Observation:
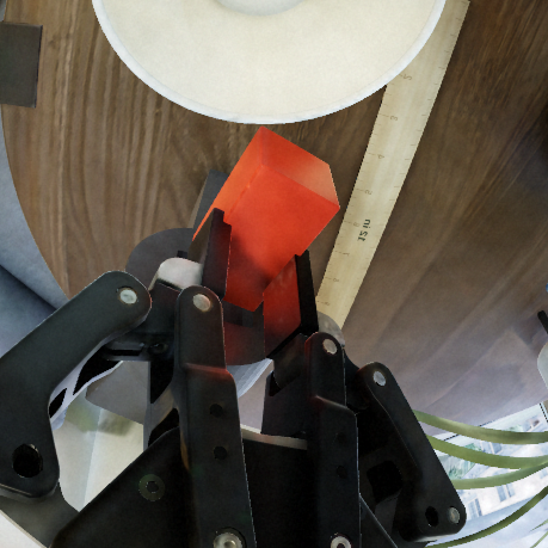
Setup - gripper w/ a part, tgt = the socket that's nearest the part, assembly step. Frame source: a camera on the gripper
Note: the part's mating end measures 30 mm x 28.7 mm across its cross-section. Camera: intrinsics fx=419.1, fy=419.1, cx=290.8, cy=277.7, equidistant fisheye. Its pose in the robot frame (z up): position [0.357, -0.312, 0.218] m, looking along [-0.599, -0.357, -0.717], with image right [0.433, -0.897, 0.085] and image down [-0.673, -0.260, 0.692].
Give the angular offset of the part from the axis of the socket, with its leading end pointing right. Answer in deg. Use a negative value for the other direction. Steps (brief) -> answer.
Leading end at (221, 273)
50 mm back along its center line: (292, 181)
If it were straight, that would be at (275, 171)
The difference has a component of 19.6 px right
At about 2.99 px/mm, that's 19.6 / 2.99 = 6.6 mm
Its rear end leans asin(6.6 / 50) = 8° that way, so its leading end points left
=> -8
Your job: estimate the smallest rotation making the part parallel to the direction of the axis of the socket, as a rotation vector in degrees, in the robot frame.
[0, 1, 7]
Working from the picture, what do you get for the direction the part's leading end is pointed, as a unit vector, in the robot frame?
[-0.99, 0.15, -0.02]
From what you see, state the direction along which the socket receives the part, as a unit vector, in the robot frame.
[-1.00, 0.02, 0.00]
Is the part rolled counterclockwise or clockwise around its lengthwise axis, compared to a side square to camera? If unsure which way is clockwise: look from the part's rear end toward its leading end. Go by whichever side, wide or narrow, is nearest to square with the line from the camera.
Counterclockwise
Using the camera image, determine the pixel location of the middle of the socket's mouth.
(213, 287)
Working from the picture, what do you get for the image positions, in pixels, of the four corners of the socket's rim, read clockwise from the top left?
(178, 249), (251, 271), (253, 328), (168, 306)
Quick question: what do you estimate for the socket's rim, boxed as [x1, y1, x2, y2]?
[168, 249, 253, 328]
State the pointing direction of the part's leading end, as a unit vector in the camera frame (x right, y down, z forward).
[-0.56, 0.61, 0.56]
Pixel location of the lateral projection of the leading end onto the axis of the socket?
(220, 273)
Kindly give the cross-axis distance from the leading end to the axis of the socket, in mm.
0.5 mm
